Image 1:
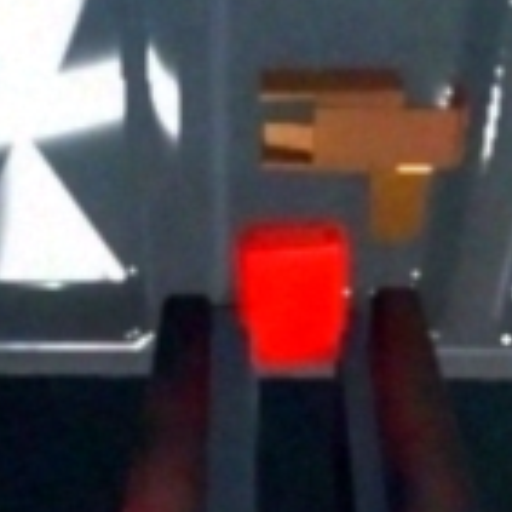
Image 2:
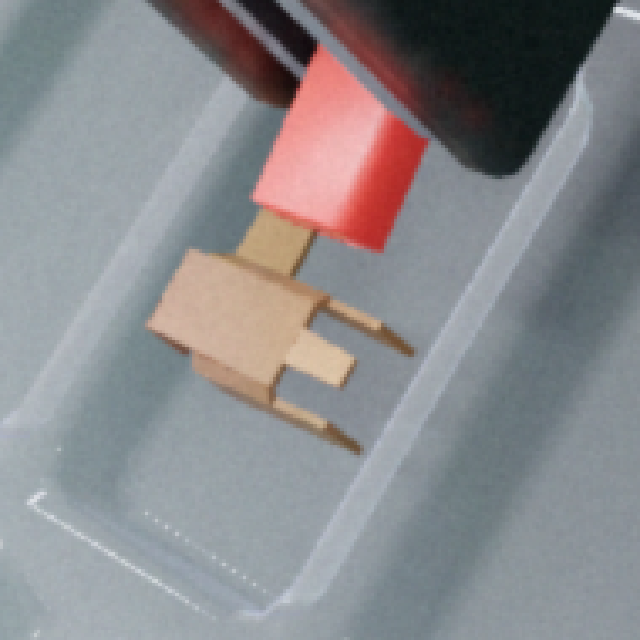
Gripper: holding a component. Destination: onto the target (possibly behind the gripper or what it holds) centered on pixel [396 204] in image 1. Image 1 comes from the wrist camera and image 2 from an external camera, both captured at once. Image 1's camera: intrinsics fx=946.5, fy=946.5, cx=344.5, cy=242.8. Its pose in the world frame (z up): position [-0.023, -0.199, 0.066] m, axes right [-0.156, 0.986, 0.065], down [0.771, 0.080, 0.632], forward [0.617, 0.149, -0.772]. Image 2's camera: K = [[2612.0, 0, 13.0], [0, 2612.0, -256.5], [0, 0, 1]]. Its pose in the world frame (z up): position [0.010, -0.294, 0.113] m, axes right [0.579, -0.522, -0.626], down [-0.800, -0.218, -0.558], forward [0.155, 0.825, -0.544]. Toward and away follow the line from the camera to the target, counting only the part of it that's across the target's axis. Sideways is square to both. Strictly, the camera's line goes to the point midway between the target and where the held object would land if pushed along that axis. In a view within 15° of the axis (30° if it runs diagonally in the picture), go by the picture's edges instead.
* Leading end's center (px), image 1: (291, 280)
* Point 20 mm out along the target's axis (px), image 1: (429, 387)
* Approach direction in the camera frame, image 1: [-0.07, -0.63, 0.77]
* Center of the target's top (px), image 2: (293, 207)
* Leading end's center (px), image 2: (380, 149)
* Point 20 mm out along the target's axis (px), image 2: (83, 36)
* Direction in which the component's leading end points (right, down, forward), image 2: [0.69, 0.45, 0.56]
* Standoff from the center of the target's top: 5.1 mm
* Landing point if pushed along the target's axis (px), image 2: (430, 192)
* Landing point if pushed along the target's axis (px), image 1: (290, 240)

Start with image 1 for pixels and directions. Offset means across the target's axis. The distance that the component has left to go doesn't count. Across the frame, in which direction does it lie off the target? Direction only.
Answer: left

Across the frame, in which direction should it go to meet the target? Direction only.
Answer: right

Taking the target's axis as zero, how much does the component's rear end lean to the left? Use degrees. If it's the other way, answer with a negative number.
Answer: -1.4

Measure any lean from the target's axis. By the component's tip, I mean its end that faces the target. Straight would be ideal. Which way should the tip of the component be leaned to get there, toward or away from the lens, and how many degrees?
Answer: Toward the lens, 7.1°

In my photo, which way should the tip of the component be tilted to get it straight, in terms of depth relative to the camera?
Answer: Toward the camera

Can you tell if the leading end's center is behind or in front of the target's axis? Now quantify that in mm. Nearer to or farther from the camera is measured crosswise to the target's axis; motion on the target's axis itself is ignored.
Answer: Behind, 2.6 mm

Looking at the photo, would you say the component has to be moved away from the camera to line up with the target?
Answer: No
